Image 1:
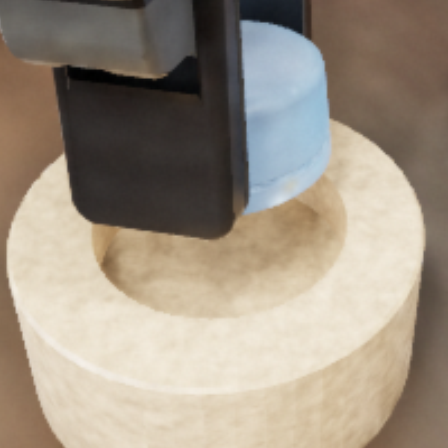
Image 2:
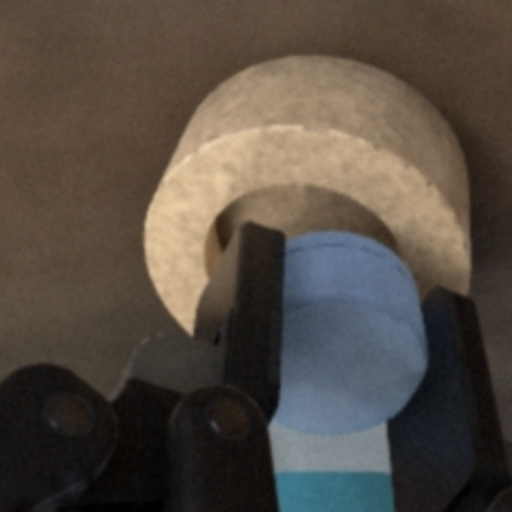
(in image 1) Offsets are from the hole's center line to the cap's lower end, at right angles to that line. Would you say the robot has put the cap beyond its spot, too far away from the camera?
Yes
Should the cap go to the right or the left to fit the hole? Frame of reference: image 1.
It should go to the left.
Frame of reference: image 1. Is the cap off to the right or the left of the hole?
It's off to the right.
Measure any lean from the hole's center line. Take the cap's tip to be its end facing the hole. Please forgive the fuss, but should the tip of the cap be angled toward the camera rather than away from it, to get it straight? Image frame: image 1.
No
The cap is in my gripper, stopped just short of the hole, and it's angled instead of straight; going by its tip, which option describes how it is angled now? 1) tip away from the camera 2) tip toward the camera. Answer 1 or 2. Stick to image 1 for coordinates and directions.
2
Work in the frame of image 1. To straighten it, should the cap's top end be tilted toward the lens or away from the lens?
Toward the lens, 10 degrees.
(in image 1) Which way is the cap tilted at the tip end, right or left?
Right
